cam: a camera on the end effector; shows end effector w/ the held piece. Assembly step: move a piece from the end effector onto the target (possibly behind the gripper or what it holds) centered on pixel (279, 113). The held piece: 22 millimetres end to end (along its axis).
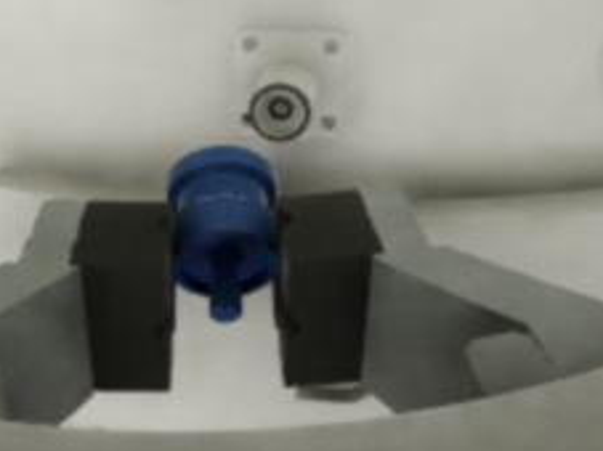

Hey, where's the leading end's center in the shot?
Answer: (221, 182)
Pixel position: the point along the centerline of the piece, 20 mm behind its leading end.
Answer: (225, 300)
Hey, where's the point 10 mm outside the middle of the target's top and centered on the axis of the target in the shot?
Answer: (270, 138)
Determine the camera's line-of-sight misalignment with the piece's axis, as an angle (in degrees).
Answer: 45°
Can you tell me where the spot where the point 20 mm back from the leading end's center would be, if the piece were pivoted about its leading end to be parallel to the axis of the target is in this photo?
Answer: (188, 250)
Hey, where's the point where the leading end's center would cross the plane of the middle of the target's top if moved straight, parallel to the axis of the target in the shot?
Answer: (227, 170)
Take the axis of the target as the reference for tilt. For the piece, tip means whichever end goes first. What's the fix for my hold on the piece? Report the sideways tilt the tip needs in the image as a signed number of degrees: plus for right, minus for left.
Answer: 18°
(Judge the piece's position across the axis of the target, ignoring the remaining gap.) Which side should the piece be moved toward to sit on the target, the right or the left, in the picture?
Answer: right
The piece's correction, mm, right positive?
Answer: 4 mm
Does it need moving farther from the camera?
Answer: No.
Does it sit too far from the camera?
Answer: Yes.
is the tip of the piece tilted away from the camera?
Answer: no
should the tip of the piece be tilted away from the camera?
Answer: yes
